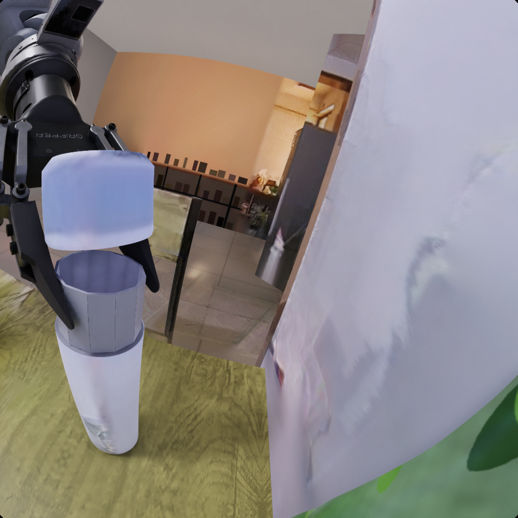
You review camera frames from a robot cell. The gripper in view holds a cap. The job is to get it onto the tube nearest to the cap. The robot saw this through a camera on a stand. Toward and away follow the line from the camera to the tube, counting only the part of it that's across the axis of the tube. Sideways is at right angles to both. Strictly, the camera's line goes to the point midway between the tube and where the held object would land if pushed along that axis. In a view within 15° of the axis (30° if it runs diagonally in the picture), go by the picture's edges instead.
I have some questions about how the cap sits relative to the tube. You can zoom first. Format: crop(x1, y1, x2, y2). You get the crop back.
crop(0, 130, 190, 320)
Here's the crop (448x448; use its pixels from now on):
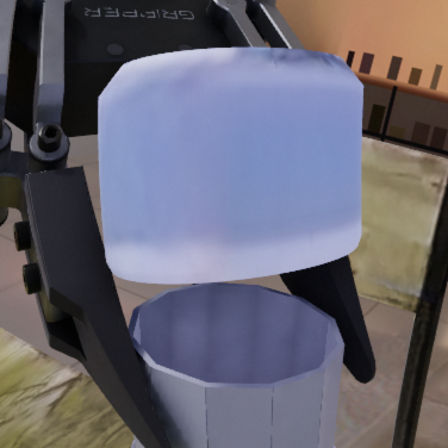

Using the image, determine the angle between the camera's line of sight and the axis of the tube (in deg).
63

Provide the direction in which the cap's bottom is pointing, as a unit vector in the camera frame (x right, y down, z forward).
[-0.07, 0.96, 0.28]

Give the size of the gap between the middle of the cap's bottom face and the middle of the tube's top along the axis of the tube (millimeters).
15.3

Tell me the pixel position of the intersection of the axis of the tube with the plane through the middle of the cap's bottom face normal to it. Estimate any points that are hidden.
[240, 254]

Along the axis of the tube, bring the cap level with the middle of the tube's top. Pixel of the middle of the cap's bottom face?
[228, 323]

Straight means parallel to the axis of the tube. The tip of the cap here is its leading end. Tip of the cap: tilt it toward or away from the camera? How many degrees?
Away, 9°

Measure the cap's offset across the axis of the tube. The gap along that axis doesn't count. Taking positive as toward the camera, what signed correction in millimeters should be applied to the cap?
+1.7 mm

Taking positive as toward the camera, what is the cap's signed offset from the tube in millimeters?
-1.7 mm

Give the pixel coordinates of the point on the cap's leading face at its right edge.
[358, 239]

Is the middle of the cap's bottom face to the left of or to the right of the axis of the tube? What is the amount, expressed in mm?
1.4 mm left

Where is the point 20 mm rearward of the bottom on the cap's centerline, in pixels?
[230, 144]

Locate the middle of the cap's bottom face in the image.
[234, 250]

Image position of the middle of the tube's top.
[235, 327]

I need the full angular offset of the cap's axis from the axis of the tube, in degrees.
14
